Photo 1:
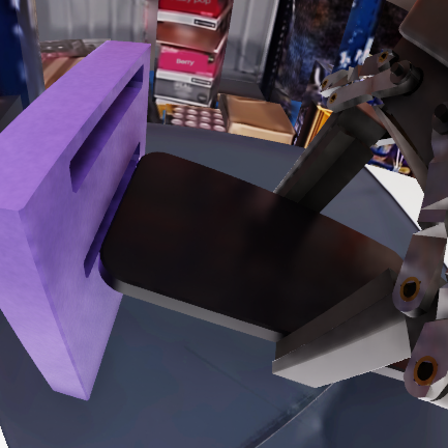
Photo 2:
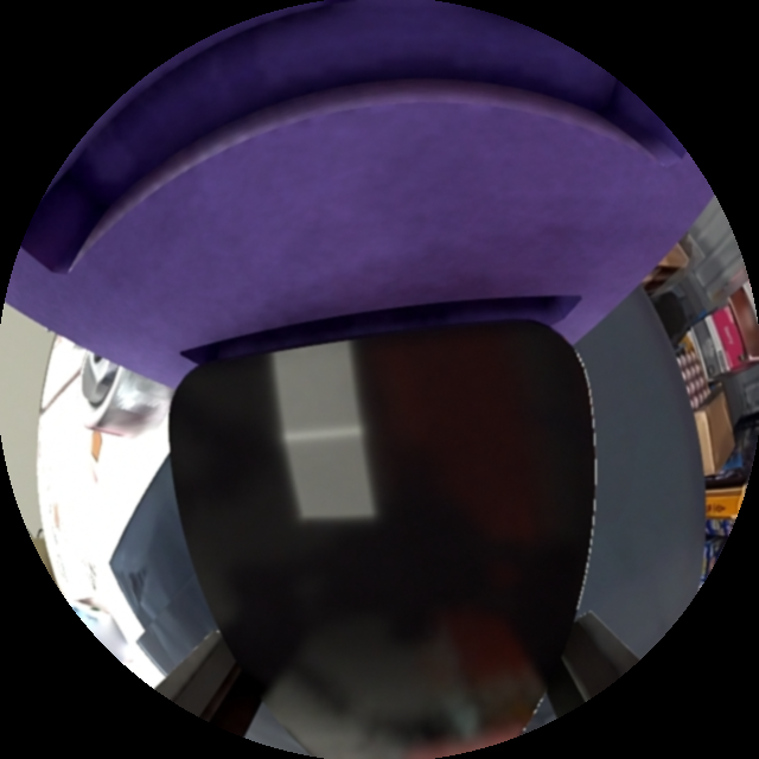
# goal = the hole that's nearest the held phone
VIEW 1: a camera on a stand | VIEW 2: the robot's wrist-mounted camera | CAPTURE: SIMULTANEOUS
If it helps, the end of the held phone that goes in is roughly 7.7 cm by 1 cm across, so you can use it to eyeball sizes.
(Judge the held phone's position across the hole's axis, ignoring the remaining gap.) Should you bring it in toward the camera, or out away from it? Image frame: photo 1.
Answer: Out away from it
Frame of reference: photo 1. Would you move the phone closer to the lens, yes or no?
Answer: No
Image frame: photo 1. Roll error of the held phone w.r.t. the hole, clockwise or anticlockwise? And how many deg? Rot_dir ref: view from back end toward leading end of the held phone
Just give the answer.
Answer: 0°
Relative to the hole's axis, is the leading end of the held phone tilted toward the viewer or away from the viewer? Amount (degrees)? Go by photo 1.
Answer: toward, 6°
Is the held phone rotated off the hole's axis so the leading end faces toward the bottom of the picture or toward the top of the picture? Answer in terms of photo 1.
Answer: up
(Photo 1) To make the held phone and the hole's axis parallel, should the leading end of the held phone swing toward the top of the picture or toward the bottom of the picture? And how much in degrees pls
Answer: down, 7°
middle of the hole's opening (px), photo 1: [117, 199]
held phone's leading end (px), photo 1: [121, 202]
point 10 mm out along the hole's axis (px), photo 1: [140, 203]
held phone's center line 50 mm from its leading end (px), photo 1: [236, 241]
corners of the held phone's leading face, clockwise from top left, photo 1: [142, 151], [138, 167], [94, 269], [96, 253]
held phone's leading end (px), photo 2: [353, 342]
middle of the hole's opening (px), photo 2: [371, 329]
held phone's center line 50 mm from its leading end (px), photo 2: [384, 615]
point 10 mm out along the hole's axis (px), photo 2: [377, 385]
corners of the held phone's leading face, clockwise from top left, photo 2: [185, 363], [549, 314], [525, 332], [215, 371]
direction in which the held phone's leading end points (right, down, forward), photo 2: [-0.10, -0.98, 0.15]
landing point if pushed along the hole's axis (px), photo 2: [352, 328]
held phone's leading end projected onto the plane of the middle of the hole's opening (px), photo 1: [114, 201]
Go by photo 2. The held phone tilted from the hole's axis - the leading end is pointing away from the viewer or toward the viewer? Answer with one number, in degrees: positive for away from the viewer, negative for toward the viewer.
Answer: -9
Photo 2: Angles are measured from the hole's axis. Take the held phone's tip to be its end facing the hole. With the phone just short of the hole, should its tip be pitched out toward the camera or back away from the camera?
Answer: Back away from the camera
